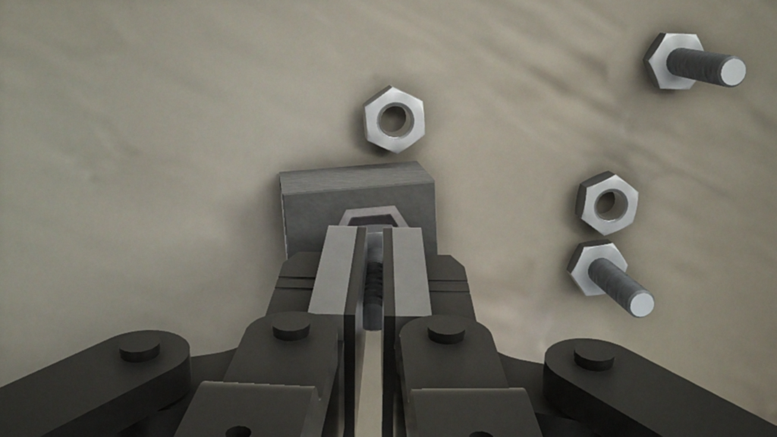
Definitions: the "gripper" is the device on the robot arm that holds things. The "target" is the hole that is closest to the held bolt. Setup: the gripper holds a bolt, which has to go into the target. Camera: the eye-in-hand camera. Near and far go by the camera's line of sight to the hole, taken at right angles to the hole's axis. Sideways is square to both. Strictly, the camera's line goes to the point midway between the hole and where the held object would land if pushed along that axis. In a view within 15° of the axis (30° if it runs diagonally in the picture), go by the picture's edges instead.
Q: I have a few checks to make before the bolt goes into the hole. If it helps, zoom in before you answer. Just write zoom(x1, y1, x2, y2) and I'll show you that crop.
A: zoom(280, 160, 450, 330)
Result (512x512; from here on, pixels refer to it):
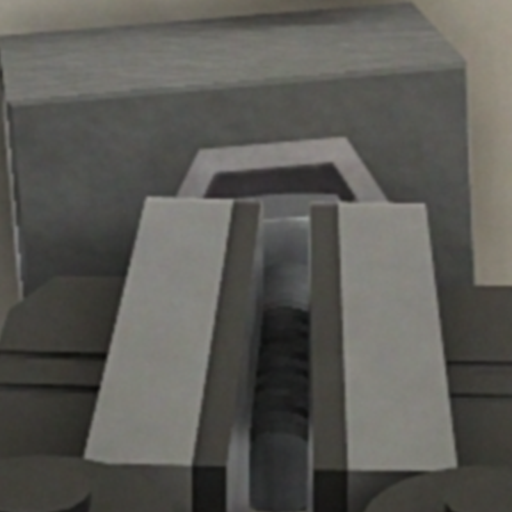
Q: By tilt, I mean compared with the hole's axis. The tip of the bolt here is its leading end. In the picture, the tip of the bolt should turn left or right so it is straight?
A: left
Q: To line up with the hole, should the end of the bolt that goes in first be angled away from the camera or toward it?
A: away
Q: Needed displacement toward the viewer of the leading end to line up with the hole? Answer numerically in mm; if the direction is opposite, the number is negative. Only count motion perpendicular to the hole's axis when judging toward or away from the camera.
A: 0.1
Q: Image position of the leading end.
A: [288, 277]
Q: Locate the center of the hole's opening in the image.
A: [279, 267]
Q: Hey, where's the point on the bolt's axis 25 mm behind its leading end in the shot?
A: [280, 460]
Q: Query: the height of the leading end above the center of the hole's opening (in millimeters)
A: 2.3 mm
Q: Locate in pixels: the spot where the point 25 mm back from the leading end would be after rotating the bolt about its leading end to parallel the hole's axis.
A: [349, 410]
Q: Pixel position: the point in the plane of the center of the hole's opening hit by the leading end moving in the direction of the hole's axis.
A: [284, 267]
